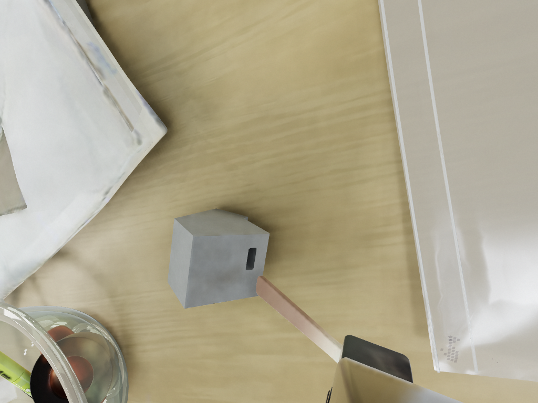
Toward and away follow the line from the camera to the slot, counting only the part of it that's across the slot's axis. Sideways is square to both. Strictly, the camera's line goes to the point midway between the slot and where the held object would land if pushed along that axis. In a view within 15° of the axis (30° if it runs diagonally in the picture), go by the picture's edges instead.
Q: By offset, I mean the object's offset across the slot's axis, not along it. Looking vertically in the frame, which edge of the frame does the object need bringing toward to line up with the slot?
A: The top edge
